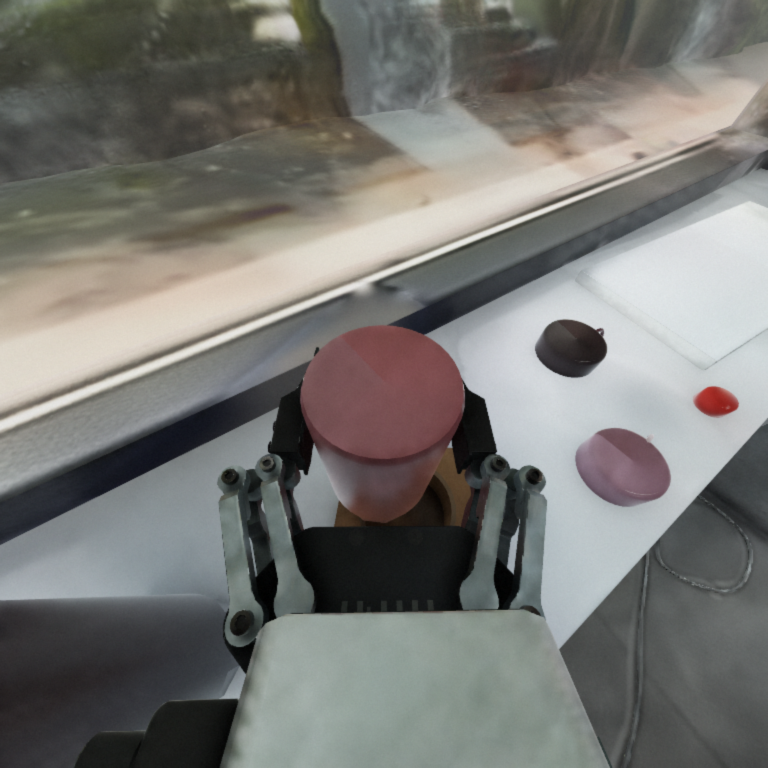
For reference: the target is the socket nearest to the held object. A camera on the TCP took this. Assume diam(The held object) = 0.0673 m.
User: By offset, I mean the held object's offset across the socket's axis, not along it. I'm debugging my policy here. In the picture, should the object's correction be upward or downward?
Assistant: Downward
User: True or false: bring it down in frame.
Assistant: True
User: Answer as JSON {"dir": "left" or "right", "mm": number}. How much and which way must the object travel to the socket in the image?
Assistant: {"dir": "right", "mm": 22}
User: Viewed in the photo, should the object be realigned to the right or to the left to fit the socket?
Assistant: Right
